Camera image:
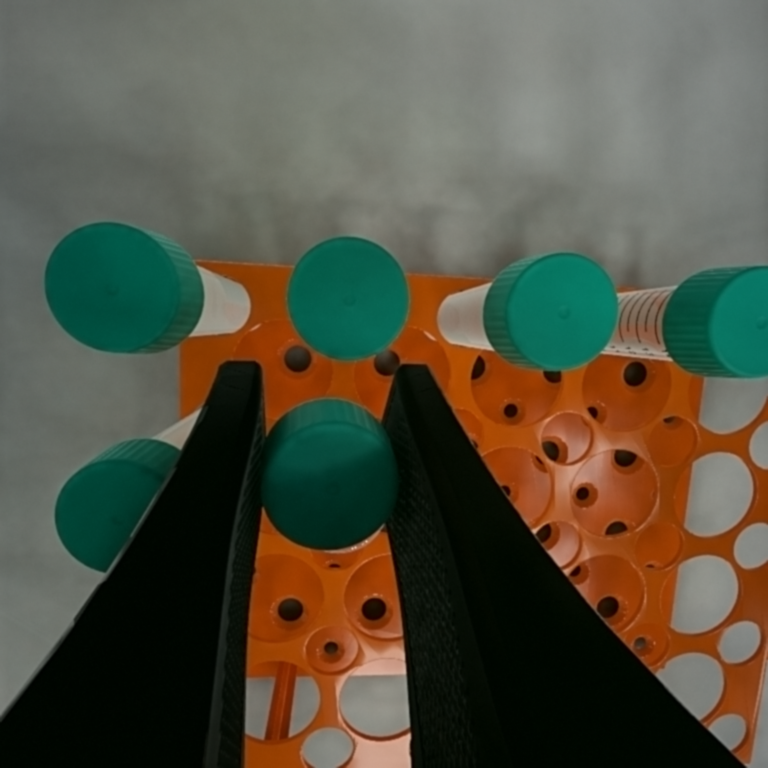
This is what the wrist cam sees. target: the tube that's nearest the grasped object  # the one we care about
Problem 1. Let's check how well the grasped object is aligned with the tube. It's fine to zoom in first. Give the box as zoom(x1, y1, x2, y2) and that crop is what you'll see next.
zoom(180, 330, 510, 660)
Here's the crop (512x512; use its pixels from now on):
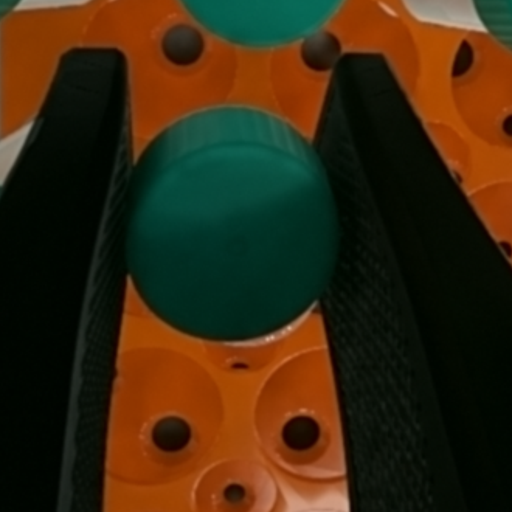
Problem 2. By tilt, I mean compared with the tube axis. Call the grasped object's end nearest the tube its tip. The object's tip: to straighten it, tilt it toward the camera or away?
Away, by 4°.
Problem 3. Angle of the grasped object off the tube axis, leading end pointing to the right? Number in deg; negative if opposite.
-5
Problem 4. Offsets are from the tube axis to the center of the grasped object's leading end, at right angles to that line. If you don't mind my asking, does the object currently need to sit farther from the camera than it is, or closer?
farther
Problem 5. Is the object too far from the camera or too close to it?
Too close to the camera, by 9 mm.
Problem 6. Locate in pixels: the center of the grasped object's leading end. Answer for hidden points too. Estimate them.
[229, 202]
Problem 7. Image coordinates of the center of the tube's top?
[248, 275]
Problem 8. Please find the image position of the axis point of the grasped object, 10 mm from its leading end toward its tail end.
[235, 241]
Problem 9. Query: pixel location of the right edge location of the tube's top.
[322, 277]
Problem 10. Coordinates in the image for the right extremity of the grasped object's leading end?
[327, 202]
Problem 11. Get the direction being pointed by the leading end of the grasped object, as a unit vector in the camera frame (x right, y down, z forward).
[-0.18, -0.20, 0.96]
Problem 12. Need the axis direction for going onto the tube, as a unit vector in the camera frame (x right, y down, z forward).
[-0.09, -0.12, 0.99]
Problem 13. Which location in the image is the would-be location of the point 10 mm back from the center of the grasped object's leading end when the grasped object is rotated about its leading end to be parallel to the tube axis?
[225, 233]
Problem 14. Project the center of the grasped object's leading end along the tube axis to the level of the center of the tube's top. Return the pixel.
[229, 198]
